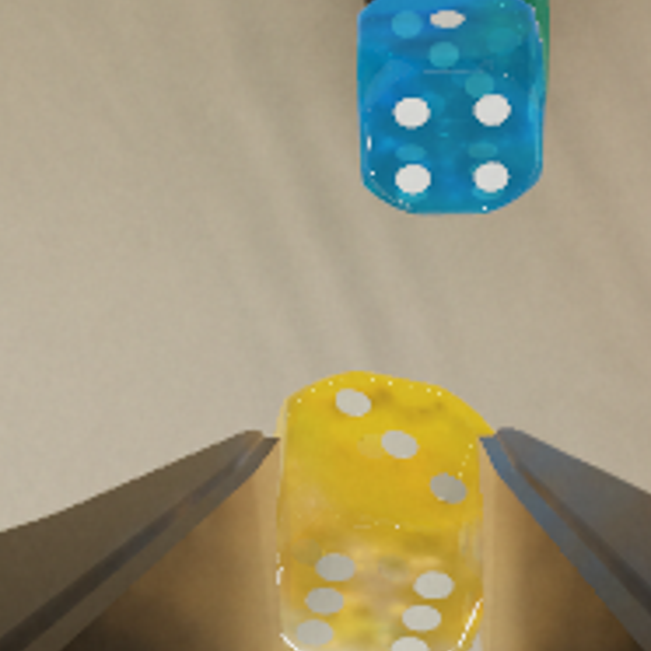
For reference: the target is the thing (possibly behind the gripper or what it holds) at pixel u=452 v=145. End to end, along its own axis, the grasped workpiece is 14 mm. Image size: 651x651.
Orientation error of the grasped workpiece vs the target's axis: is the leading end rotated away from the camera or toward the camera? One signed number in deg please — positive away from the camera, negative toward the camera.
-1

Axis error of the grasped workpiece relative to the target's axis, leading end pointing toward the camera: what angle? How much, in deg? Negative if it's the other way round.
1

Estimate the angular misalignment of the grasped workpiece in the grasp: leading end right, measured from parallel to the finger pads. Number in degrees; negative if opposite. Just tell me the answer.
0

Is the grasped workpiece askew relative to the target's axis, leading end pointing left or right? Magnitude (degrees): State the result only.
right, 1°

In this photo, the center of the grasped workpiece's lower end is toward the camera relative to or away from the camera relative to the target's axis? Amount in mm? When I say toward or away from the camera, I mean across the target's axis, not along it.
away, 11 mm

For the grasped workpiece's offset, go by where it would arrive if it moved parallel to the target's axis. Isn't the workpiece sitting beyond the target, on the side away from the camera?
Yes

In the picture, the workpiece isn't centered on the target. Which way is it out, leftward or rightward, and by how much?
Leftward, 7 mm

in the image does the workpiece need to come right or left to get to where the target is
right
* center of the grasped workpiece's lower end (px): (373, 445)
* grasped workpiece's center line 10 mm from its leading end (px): (373, 558)
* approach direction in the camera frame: [0.04, -0.53, 0.85]
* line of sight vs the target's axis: 32°
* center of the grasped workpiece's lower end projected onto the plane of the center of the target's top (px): (371, 262)
